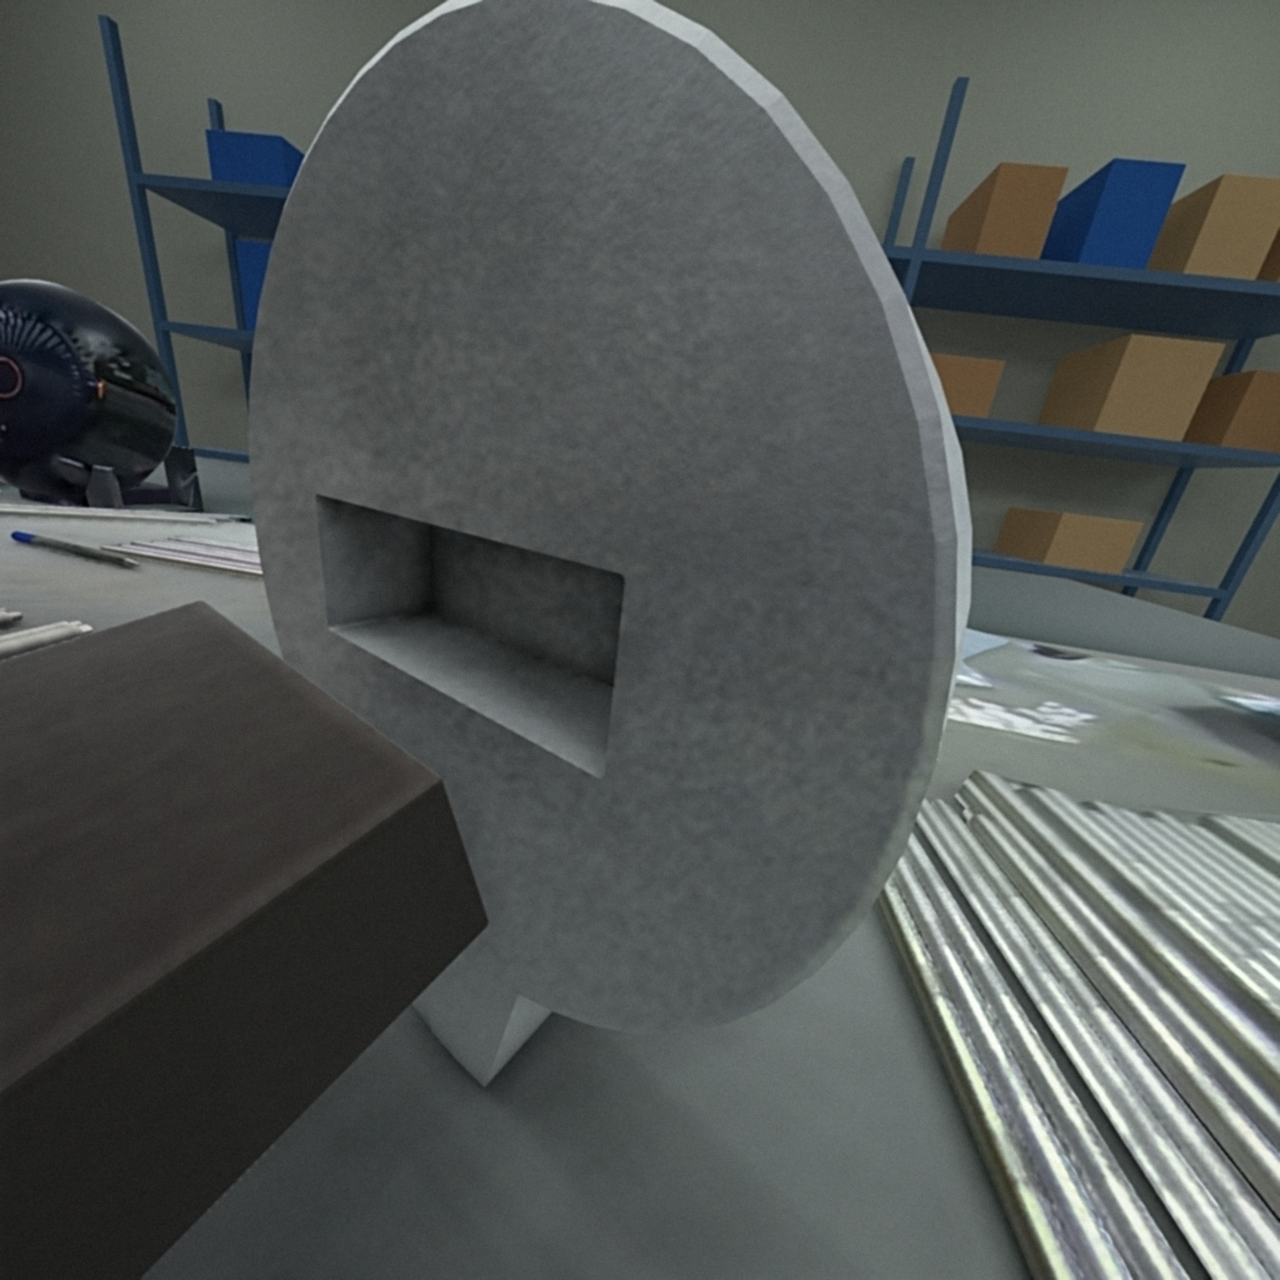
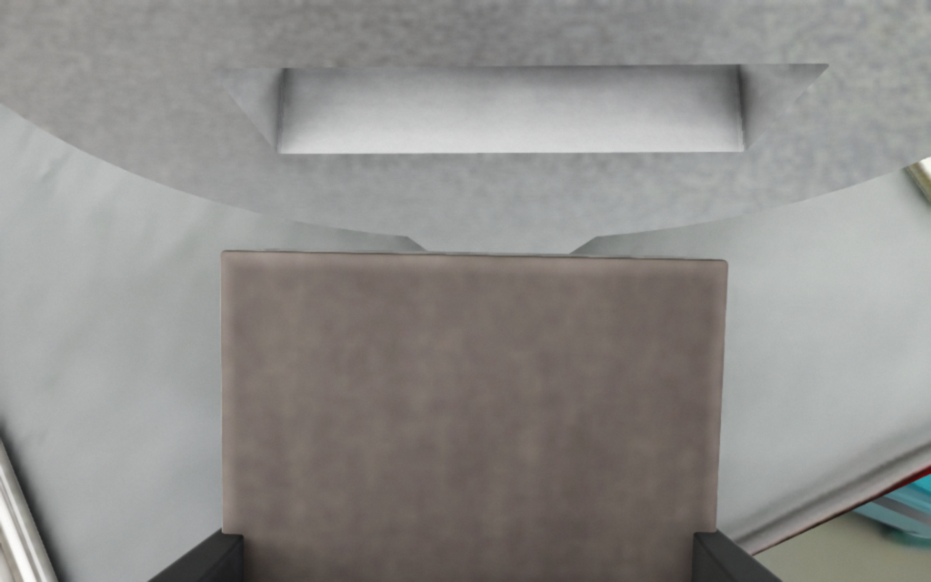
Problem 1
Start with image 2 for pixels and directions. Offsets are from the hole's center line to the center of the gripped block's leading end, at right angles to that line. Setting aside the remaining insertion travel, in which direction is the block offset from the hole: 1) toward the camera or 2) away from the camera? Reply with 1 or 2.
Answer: 2
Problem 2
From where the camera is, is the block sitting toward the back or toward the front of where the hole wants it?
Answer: back
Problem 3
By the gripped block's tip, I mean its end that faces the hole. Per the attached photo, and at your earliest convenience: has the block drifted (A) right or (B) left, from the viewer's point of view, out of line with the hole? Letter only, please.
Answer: B
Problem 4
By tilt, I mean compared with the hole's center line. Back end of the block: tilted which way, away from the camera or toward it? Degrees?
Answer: Away from the camera, 14°
